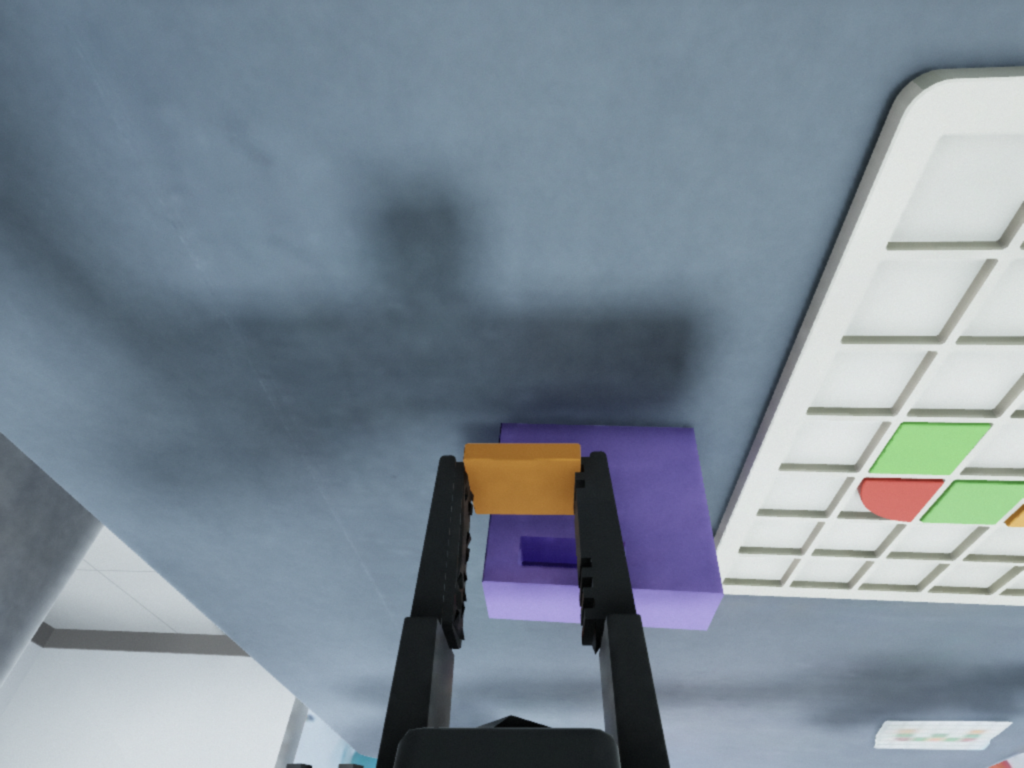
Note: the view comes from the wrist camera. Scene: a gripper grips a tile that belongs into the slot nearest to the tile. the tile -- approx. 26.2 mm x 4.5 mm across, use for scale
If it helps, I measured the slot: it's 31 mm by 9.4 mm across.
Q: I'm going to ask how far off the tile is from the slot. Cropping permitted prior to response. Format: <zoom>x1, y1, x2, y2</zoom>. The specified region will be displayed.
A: <zoom>320, 260, 680, 620</zoom>
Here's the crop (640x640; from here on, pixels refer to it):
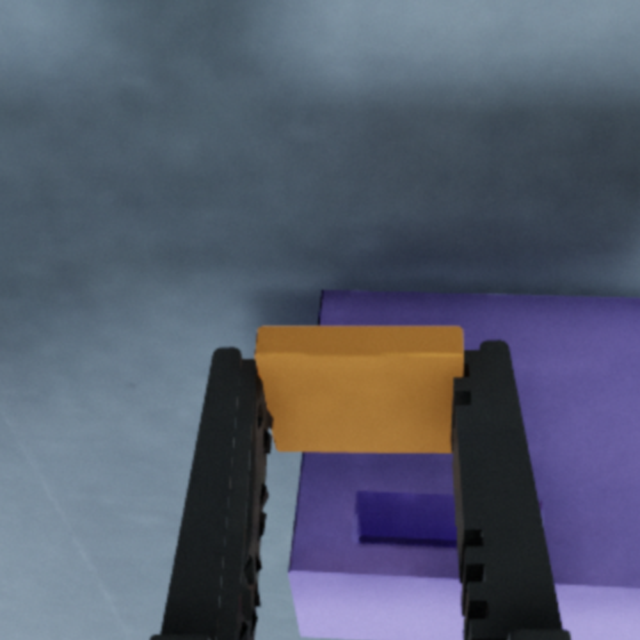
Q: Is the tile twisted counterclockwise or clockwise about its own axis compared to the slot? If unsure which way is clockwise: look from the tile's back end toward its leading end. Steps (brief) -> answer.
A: Across its leading end, its midline runs from [277, 438] to [457, 439]
Matched to the slot, that would run from [277, 435] to [457, 442]
So it's rolled about 2° counterclockwise
Answer: Counterclockwise
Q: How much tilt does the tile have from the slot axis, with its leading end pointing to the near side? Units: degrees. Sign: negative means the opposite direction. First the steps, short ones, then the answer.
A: If it were straight, the tile would be seen about 32° from end-on
It's seen about 28° from end-on
Its back end leans 32 - 28 = 4° to the near side, so its leading end points to the far side
Answer: -4
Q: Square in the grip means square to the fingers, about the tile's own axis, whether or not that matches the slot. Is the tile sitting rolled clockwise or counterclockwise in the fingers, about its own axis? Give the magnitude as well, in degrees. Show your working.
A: Across its leading end, its midline runs from [277, 438] to [457, 439]
Square in the fingers, that would run from [276, 440] to [457, 437]
So it's rolled about 2° clockwise
Answer: 2° clockwise
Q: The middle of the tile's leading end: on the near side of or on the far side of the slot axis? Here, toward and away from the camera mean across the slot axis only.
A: Near side
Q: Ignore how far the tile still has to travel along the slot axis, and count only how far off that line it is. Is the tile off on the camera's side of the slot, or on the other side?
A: the camera's side
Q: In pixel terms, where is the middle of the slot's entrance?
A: [447, 520]
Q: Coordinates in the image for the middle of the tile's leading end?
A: [366, 439]
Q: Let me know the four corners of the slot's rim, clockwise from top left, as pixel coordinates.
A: [354, 490], [542, 498], [545, 552], [351, 542]
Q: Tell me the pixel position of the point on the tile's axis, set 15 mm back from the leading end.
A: [362, 385]
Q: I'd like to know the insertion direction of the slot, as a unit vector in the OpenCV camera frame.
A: [0.05, 0.70, 0.72]
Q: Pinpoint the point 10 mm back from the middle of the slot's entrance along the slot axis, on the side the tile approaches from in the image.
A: [449, 489]
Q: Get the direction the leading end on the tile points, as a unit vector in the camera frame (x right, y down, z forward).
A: [0.06, 0.64, 0.77]
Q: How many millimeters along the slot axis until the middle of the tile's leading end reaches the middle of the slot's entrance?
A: 26.2 mm
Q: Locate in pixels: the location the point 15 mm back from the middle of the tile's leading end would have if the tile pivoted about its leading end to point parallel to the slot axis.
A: [362, 378]
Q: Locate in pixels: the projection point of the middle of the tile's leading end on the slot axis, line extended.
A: [451, 432]
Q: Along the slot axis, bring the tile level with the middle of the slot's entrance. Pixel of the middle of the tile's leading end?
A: [372, 526]
